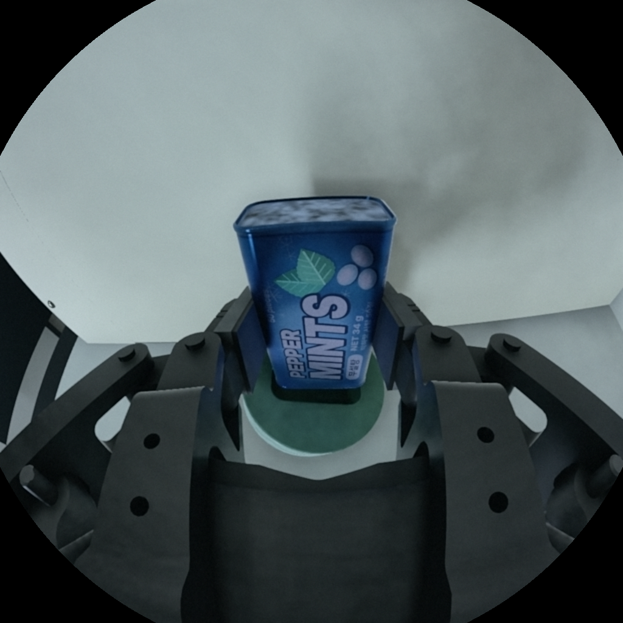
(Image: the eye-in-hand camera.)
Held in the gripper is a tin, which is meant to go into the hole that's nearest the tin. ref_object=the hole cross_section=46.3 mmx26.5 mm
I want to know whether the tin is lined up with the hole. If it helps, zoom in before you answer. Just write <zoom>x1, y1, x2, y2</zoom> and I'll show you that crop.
<zoom>190, 170, 470, 450</zoom>
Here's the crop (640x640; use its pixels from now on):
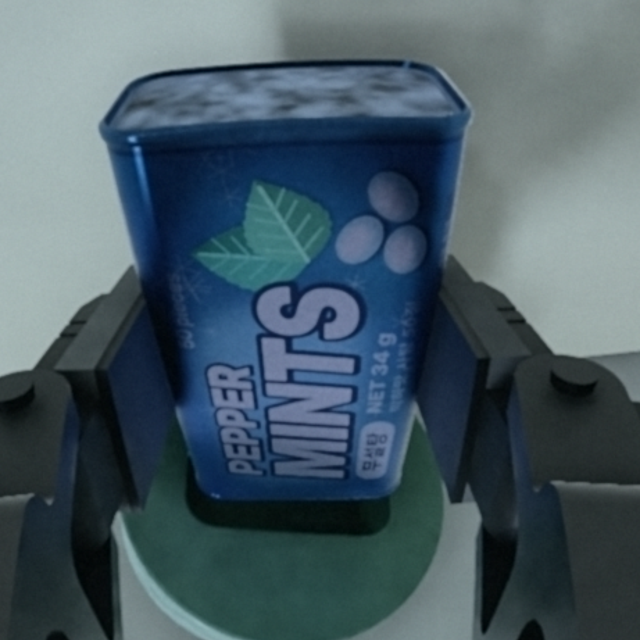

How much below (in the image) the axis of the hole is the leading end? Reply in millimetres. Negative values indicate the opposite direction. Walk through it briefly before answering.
Leading end at (297,453), hole at (291,475)
Gap along the axis ≈ 6.8 mm
Pushed straight in, it lands at (289,465)
Its miss has a component of 9.6 px toward the top of the picture
Scale that way ≈ 4.14 px/mm
Offset = 9.6 / 4.14 = 2.3 mm
So: -2.3

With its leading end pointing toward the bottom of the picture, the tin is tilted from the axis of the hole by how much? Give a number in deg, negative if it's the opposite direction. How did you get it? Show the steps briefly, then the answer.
Leading end at (297,453)
50 mm back along its center line: (296,265)
If it were straight, that would be at (387,309)
The difference has a component of 40.6 px toward the top of the picture
At about 5.35 px/mm, that's 40.6 / 5.35 = 7.6 mm
Its back end leans asin(7.6 / 50) = 9° that way, so its leading end points toward the bottom of the picture
So: +9

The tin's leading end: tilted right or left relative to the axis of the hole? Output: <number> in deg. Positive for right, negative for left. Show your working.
Leading end at (297,453)
50 mm back along its center line: (296,265)
If it were straight, that would be at (387,309)
The difference has a component of 83.3 px left
At about 6.78 px/mm, that's 83.3 / 6.78 = 12.3 mm
Its back end leans asin(12.3 / 50) = 14° that way, so its leading end points right
So: +14

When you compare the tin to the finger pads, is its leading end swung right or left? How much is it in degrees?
left, 1 degree

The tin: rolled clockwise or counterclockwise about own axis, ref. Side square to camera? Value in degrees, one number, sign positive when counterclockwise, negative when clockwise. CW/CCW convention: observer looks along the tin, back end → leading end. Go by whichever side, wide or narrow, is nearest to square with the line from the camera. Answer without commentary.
0

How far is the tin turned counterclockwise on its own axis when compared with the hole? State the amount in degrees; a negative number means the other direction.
-1

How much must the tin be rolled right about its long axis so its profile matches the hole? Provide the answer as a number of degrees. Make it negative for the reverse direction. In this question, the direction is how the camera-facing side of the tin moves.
+1

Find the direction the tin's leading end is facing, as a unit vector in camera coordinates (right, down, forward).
[0.03, 0.72, 0.69]
